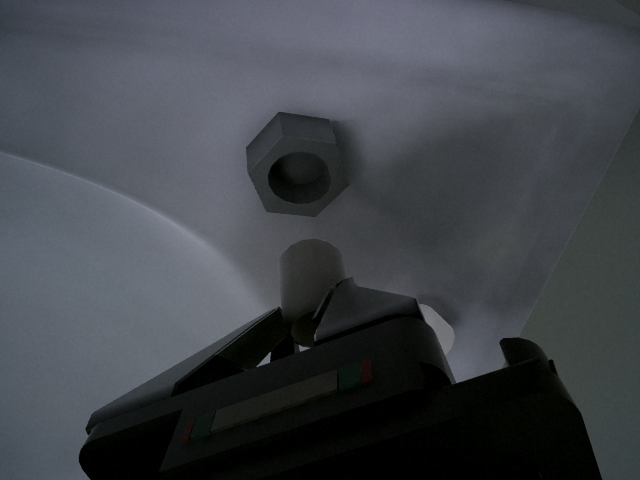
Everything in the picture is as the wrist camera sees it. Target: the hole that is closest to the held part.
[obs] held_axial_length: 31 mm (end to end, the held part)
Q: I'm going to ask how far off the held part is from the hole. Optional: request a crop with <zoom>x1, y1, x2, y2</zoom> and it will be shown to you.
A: <zoom>190, 130, 430, 370</zoom>
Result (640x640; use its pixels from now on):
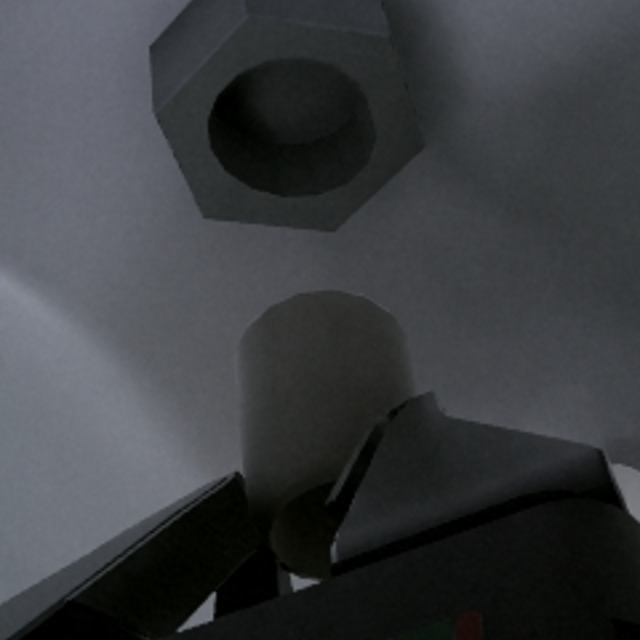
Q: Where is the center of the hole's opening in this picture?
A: (293, 131)
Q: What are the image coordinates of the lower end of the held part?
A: (323, 349)
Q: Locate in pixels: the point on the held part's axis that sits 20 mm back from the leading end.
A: (342, 459)
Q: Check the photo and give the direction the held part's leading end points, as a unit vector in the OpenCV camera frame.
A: [-0.13, -0.65, 0.74]
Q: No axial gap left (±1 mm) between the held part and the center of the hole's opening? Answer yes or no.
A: no
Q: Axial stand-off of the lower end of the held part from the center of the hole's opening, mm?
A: 34.6 mm
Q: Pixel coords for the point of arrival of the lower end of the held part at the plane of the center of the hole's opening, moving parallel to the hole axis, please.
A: (296, 198)
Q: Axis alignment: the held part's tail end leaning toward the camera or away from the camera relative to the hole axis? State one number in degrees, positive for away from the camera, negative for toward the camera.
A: 1
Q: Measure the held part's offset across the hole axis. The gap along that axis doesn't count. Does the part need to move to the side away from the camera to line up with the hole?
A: No
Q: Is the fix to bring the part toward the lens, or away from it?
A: Toward the lens, 12.2 mm.
